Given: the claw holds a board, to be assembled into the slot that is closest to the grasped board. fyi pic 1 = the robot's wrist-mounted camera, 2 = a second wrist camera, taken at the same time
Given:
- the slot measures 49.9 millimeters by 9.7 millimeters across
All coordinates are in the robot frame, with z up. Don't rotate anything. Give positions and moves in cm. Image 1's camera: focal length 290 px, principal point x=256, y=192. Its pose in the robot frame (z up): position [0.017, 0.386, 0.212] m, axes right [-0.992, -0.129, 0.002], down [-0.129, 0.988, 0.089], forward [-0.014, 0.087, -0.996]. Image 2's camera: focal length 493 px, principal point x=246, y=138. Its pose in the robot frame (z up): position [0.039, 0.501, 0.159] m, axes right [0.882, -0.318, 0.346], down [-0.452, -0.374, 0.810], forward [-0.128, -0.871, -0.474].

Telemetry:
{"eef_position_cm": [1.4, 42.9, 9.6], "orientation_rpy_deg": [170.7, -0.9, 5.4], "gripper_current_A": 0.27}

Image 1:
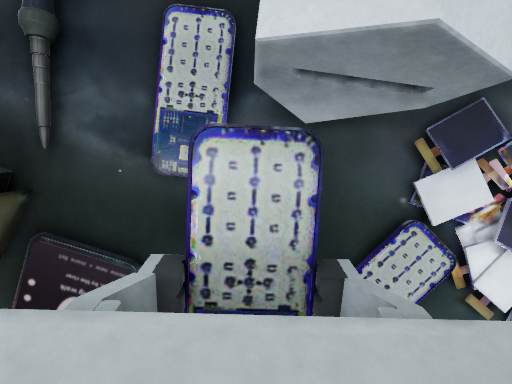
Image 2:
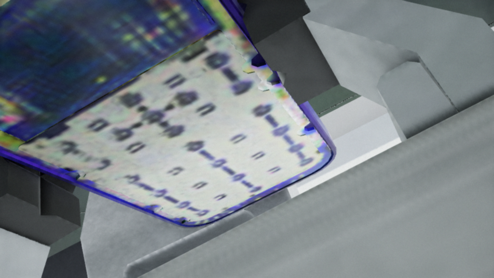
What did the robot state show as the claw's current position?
[1.4, 42.9, 9.6]
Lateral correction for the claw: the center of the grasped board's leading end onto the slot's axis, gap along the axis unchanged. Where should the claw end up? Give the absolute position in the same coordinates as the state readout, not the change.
[-2.1, 42.9, 9.6]
